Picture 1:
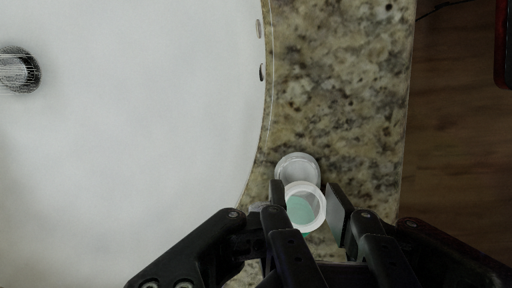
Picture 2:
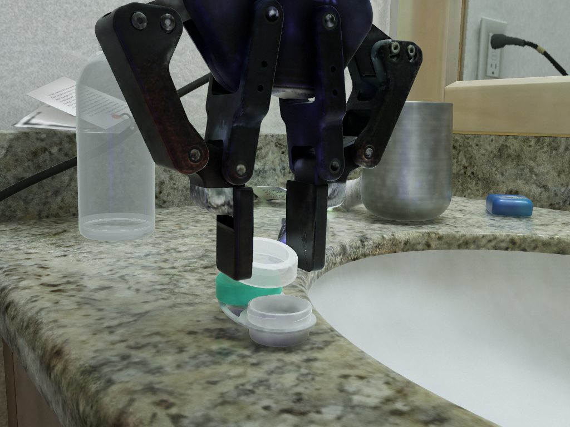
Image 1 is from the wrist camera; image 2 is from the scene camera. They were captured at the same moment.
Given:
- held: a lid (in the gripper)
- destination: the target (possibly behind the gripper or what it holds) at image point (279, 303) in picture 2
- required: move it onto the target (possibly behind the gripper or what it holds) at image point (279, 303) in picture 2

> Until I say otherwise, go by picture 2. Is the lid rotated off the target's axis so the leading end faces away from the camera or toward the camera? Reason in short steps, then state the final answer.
If it were straight, the lid would be seen about 75° from end-on
It's seen about 62° from end-on
Its tail end leans 75 - 62 = 13° toward the camera, so its leading end points away from the camera
Final answer: away

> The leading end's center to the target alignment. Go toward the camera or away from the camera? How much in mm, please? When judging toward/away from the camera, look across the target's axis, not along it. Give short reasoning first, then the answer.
Picture 2: leading end at (261, 269), target at (279, 303)
Picture 1: leading end at (300, 205), target at (298, 177)
Let g be the gap along the axis, d the offset away from picture 2's camera, and s the offset to the right in picture 2
s ≈ -8.2 mm
In picture 2 it looks 14.8 mm out along the axis: 0.95 g + 0.32 d + 0.01 s = 14.8
In picture 1 it looks -4.6 mm across the axis (right is positive): -0.8 d - 0.6 s = -4.6
Solving: g = 11.7 mm, d = 11.9 mm
Final answer: toward, 11.9 mm

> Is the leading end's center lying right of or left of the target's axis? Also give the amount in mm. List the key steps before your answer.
Leading end at (261, 269), target at (279, 303)
Gap along the axis ≈ 11.7 mm
Pushed straight on, it lands at (260, 295)
Its miss has a component of 18.9 px left
Scale that way ≈ 2.31 px/mm
Offset = 18.9 / 2.31 = 8.2 mm
Final answer: left, 8.2 mm

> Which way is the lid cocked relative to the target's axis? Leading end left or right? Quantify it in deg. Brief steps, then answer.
Leading end at (261, 269)
10 mm back along its center line: (264, 249)
If it were straight, that would be at (261, 247)
The difference has a component of 3.2 px right
At about 2.3 px/mm, that's 3.2 / 2.3 = 1.4 mm
Its tail end leans asin(1.4 / 10) = 8° that way, so its leading end points left
Final answer: left, 8 deg
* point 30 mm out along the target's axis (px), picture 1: (305, 198)
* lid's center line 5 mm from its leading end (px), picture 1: (302, 207)
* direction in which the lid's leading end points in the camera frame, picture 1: [0.00, -0.01, 1.00]
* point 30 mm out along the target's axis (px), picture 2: (280, 234)
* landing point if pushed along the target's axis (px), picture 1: (298, 196)

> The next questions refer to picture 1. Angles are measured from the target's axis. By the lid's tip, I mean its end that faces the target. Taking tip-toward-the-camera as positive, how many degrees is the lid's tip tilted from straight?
-15 degrees

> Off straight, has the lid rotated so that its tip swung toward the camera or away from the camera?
Away from the camera
